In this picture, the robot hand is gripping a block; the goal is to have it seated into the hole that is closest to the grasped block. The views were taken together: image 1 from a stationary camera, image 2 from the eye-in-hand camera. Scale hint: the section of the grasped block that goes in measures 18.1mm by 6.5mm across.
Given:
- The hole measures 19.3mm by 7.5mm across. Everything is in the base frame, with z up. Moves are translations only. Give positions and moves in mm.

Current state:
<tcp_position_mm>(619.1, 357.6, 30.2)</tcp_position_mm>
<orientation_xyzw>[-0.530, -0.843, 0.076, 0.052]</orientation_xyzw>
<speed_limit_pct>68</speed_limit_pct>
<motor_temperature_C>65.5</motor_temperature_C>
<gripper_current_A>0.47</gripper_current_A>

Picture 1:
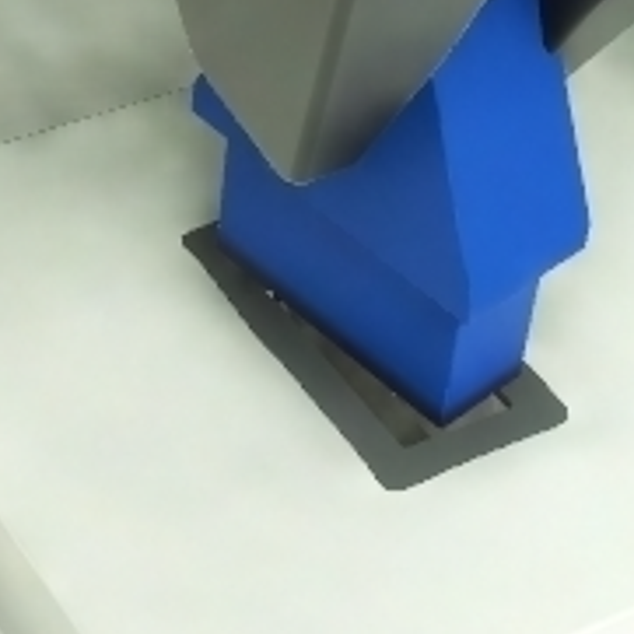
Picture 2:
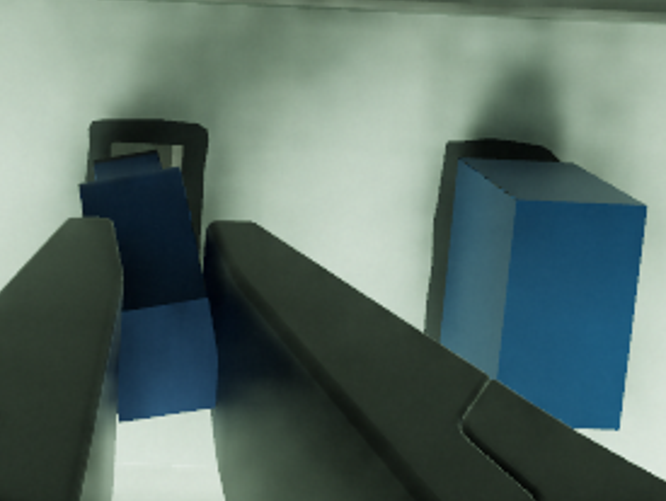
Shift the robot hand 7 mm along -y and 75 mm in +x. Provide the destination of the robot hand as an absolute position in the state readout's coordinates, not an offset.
(694.1, 350.6, 30.2)
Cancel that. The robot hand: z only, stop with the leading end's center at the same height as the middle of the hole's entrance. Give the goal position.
(619.1, 357.6, 29.0)
